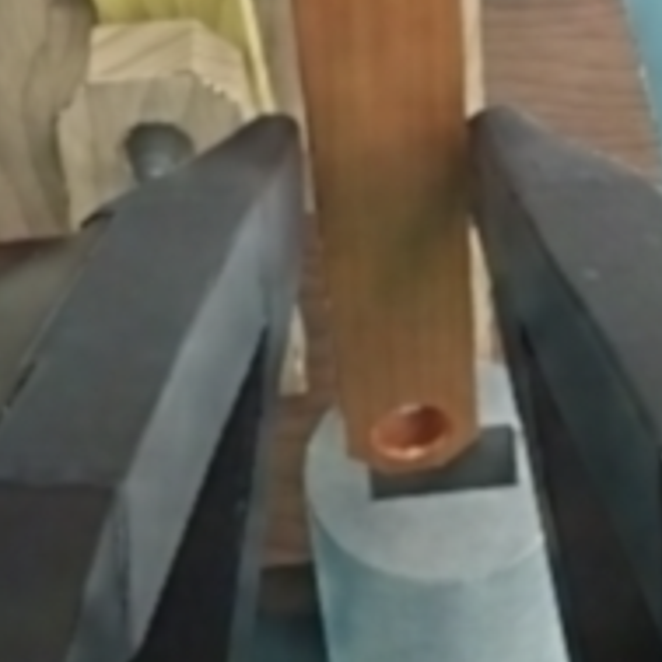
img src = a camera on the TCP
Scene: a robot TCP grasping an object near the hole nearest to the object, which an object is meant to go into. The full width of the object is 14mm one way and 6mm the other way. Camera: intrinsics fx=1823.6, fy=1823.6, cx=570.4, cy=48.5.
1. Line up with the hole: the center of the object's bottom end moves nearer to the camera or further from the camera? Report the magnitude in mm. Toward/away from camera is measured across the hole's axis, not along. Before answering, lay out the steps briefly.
Bottom at (411,448), hole at (441,461)
Gap along the axis ≈ 3.2 mm
Pushed straight in, it lands at (413,466)
Its miss has a component of 2.0 px nearer to the camera
Scale that way ≈ 7.58 px/mm
Offset = 2.0 / 7.58 = 0.3 mm
Final answer: 0.3 mm further
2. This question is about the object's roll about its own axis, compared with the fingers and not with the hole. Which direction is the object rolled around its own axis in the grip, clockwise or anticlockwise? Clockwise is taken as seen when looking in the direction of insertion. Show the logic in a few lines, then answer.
Across its bottom, its midline runs from (370,454) to (452,441)
Square in the fingers, that would run from (370,450) to (452,445)
So it's rolled about 7° anticlockwise
Final answer: Anticlockwise
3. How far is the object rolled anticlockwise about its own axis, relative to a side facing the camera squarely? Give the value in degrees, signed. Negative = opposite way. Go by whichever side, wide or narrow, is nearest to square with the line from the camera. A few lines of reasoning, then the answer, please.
Across its bottom, its midline runs from (370,454) to (452,441)
Square to the camera, that would run from (370,452) to (452,444)
So it's rolled about 4° anticlockwise
Final answer: +4
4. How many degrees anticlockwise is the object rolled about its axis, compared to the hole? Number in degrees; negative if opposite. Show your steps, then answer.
Across its bottom, its midline runs from (370,454) to (452,441)
Matched to the hole, that would run from (370,452) to (452,444)
So it's rolled about 4° anticlockwise
Final answer: +4
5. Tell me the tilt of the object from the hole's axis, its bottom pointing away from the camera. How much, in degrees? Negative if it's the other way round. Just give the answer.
+1
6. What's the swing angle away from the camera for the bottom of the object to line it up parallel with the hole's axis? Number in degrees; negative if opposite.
-1
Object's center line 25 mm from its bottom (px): (399,296)
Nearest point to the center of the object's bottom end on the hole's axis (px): (439,443)
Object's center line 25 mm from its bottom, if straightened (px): (398,292)
